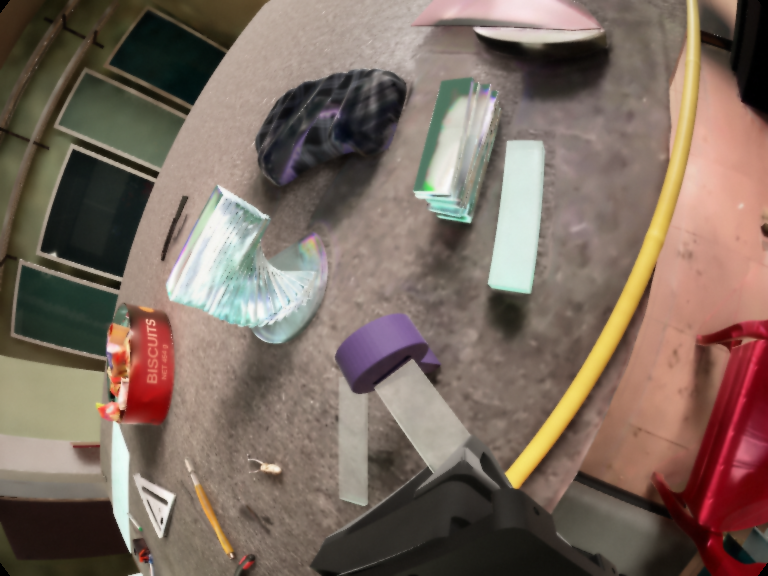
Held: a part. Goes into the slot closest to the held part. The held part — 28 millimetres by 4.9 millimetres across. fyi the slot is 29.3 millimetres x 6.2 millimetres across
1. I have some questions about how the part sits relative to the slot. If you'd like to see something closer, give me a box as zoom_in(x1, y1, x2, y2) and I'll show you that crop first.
zoom_in(320, 340, 480, 500)
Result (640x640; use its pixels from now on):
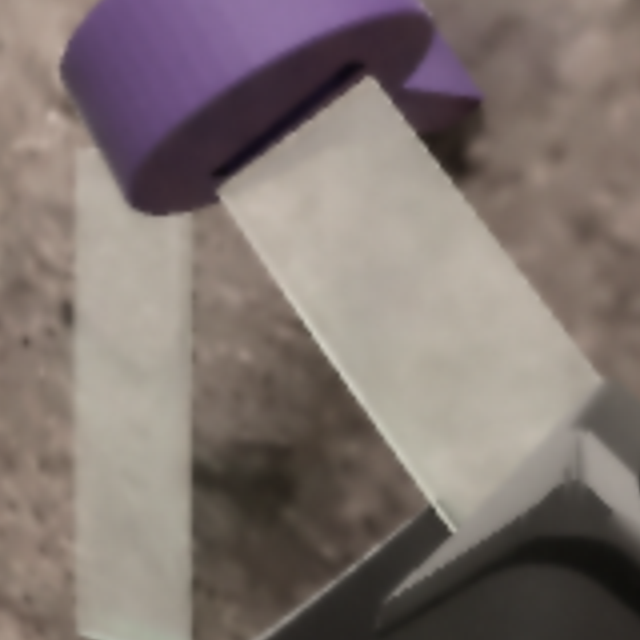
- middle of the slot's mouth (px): (285, 121)
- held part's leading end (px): (295, 135)
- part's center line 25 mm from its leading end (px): (394, 273)
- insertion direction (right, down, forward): [-0.49, -0.72, 0.49]
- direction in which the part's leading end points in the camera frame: [-0.53, -0.68, 0.50]
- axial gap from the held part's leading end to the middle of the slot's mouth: 2.5 mm
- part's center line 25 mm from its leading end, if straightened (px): (386, 279)
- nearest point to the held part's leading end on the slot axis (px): (294, 136)
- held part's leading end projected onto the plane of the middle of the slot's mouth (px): (286, 121)

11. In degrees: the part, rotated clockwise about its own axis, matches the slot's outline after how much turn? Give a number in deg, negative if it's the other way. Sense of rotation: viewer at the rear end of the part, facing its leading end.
-17.2

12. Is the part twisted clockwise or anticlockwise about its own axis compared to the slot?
clockwise

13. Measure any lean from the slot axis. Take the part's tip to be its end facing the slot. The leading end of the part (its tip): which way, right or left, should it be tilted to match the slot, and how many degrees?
Right, 3.1°

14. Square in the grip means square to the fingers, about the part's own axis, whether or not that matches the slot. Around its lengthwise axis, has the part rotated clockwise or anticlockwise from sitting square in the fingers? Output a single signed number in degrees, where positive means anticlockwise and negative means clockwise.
-18.0

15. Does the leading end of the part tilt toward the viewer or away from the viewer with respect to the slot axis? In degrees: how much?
away, 1.4°

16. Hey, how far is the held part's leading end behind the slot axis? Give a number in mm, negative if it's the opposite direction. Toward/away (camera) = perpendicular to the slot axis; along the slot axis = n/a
0.2
